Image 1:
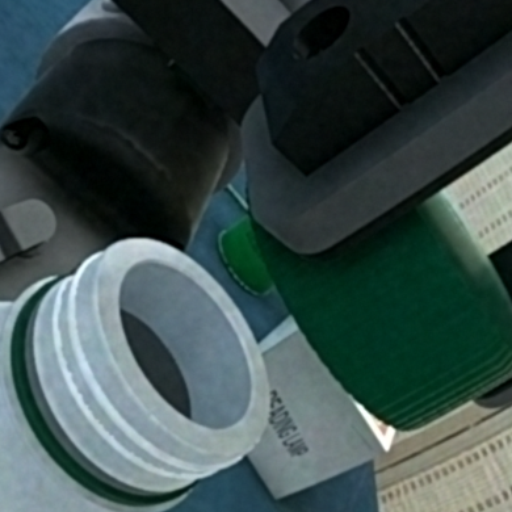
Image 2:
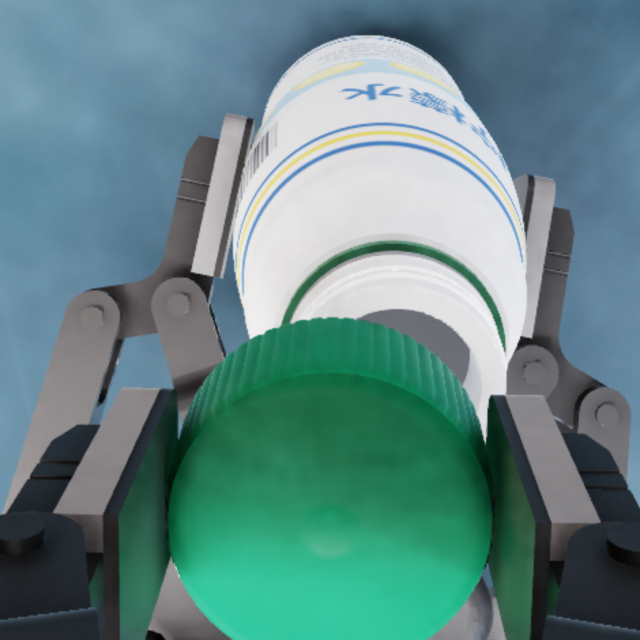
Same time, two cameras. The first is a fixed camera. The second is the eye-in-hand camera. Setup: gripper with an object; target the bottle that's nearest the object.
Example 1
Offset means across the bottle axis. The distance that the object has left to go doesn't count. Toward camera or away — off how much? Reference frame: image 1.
8.2 mm away from the camera.
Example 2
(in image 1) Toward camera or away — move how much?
8.2 mm toward the camera.
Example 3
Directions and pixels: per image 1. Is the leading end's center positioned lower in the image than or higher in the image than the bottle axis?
lower
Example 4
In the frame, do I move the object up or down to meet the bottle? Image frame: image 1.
up
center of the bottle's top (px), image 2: (396, 389)
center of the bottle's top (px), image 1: (192, 340)
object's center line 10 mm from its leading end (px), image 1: (407, 251)
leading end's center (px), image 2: (332, 460)
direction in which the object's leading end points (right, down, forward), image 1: [-0.72, 0.56, 0.40]
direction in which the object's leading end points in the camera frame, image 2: [-0.01, -0.19, 0.98]
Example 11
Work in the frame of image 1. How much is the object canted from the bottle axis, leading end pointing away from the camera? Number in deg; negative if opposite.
0
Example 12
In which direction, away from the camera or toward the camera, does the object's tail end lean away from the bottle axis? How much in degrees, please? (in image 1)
0°
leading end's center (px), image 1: (346, 291)
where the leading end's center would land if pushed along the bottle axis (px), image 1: (238, 358)
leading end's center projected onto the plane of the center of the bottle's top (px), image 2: (332, 398)
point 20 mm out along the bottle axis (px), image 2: (403, 451)
